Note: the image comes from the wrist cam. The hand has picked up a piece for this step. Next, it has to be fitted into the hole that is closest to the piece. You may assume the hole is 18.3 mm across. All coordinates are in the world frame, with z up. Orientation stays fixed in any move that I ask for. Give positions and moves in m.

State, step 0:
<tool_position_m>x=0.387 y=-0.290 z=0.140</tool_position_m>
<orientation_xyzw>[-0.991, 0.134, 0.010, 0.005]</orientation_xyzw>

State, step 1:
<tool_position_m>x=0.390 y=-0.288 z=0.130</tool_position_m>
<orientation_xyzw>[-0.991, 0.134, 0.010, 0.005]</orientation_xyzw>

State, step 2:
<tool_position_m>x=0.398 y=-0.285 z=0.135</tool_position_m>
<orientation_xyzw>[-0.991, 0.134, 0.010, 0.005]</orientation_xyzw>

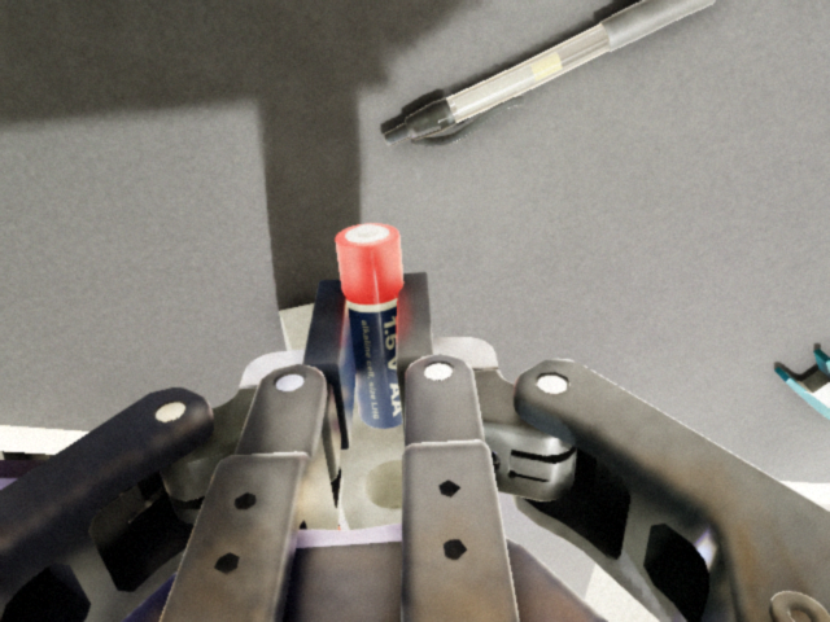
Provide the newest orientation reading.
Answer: [-0.991, 0.134, 0.010, 0.005]
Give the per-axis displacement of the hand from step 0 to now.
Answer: x=0.011 y=0.005 z=-0.005
